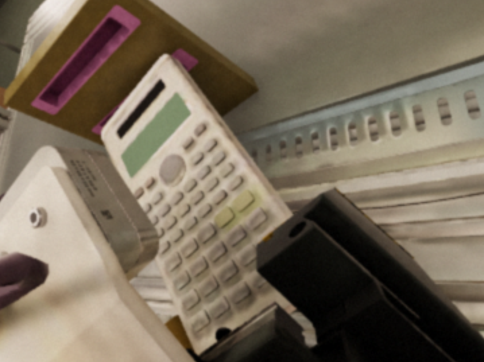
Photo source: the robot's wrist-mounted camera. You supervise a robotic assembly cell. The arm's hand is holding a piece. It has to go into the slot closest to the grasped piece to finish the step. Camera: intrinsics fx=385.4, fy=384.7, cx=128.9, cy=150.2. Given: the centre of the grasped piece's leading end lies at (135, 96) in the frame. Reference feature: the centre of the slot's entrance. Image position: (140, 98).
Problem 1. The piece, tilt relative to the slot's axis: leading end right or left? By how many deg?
left, 13°

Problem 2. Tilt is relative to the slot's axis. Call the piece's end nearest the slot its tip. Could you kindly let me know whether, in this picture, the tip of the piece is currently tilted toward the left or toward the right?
The tip is tilted toward the left.

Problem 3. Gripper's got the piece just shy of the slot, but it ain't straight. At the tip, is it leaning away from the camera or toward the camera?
Away

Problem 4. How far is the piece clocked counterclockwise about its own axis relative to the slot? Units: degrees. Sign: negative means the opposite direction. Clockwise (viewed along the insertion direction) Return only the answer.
0

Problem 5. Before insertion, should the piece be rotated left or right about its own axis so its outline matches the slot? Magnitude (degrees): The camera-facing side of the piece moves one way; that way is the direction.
0°

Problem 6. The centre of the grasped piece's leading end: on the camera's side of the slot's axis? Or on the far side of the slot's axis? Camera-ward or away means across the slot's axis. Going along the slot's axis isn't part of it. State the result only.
camera's side

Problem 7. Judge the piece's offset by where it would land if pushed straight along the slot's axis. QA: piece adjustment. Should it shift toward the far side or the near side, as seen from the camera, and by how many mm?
Far side, 13.9 mm
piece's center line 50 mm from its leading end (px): (161, 141)
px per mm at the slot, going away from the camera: 0.9
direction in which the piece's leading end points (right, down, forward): [-0.33, -0.68, 0.65]
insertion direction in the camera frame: [-0.12, -0.79, 0.60]
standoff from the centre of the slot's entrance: 9.9 mm
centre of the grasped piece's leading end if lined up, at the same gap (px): (142, 108)
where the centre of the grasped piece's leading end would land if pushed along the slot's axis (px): (133, 87)
